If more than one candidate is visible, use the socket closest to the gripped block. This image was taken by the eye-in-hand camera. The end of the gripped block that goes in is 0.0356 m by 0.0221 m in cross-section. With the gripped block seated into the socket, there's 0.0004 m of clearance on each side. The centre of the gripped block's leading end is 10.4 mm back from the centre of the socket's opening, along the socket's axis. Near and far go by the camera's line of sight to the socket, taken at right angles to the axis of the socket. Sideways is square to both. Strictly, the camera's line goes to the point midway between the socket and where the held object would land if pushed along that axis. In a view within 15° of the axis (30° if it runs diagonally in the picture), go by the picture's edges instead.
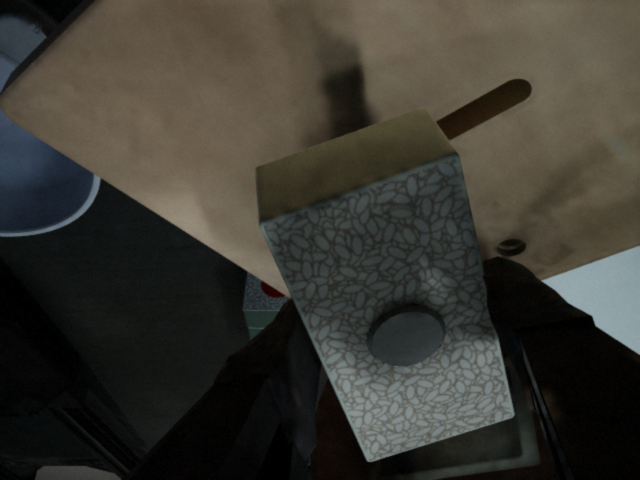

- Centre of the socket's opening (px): (444, 421)
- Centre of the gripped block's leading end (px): (428, 405)
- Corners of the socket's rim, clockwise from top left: (379, 392), (509, 365), (522, 456), (381, 477)
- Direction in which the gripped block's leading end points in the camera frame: [0.31, 0.78, 0.55]
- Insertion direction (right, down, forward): [0.52, 0.54, 0.66]
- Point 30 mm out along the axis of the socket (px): (391, 374)
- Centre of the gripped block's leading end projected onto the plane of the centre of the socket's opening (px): (445, 420)

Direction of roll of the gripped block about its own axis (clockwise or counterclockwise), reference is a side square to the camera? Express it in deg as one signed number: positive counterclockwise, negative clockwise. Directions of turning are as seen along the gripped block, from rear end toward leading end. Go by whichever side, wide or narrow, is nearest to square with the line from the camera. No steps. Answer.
1

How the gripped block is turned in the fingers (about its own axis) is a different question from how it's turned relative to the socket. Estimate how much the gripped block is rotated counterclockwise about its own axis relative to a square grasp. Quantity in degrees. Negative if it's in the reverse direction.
13

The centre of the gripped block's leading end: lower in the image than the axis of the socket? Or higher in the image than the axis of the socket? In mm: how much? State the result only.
Higher, 0.4 mm

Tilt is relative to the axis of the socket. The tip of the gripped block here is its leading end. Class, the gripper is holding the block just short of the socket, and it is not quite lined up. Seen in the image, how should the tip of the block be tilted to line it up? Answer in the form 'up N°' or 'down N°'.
up 19°

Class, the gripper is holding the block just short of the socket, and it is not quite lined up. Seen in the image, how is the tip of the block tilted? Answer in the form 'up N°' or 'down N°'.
down 19°

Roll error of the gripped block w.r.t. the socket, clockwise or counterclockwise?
Counterclockwise

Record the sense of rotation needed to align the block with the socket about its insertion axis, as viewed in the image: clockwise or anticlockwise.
clockwise
